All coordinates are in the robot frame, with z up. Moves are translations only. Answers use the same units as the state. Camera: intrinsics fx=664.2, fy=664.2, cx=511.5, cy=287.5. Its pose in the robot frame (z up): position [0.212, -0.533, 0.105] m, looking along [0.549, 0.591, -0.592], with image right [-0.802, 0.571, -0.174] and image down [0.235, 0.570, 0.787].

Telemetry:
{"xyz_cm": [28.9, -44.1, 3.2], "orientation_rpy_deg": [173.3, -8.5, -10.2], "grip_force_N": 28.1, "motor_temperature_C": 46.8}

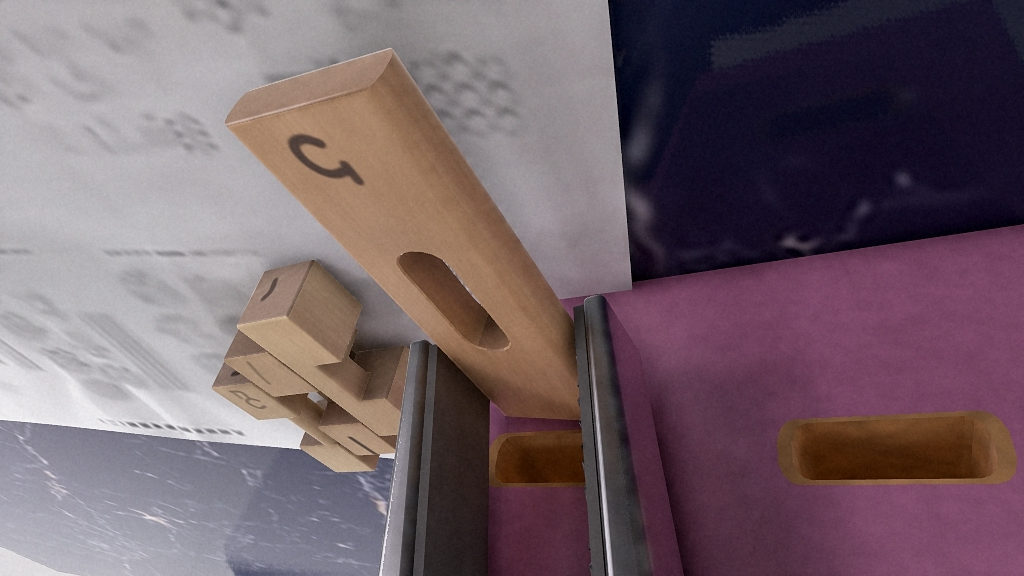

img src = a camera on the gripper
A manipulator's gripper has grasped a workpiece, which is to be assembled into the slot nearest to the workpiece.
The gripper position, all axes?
[28.9, -44.1, 3.2]
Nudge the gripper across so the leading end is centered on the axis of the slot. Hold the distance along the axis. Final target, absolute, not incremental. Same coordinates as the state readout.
[28.8, -44.1, 4.5]
